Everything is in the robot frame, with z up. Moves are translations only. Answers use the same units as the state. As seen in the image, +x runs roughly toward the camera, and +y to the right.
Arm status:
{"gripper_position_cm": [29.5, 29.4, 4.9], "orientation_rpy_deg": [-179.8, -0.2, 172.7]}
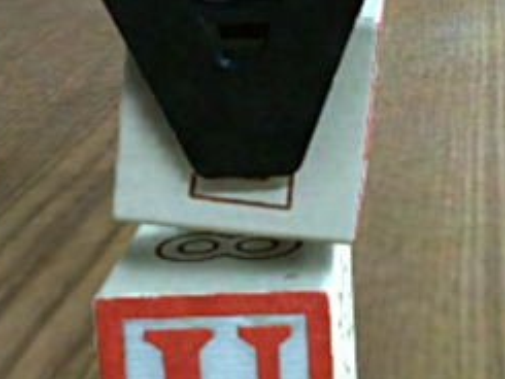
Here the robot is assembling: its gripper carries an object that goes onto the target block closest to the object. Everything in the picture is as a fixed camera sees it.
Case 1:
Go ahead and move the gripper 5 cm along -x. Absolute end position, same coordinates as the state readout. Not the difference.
[24.5, 29.4, 4.9]
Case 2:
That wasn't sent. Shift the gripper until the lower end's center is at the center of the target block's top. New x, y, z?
[29.4, 29.1, 4.2]
